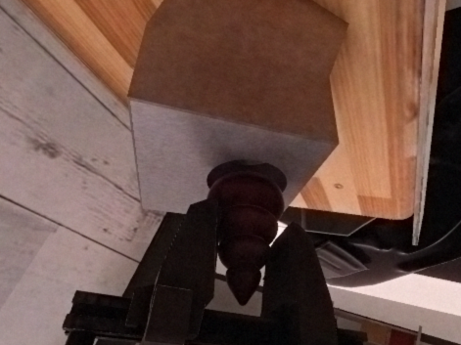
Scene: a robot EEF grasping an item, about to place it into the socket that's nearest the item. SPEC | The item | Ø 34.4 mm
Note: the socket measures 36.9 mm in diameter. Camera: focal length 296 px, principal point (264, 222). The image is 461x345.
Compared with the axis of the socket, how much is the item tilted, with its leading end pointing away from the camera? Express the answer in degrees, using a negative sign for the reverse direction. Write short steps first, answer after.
If it were straight, the item would be seen about 59° from end-on
It's seen about 50° from end-on
Its tail end leans 59 - 50 = 9° toward the camera, so its leading end points away from the camera
=> 9
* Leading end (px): (246, 192)
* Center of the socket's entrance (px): (247, 184)
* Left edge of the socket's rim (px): (206, 183)
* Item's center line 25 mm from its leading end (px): (244, 239)
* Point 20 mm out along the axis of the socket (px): (246, 223)
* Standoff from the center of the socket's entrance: 4.6 mm
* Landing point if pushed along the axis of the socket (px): (246, 184)
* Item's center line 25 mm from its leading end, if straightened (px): (244, 243)
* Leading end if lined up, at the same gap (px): (247, 192)
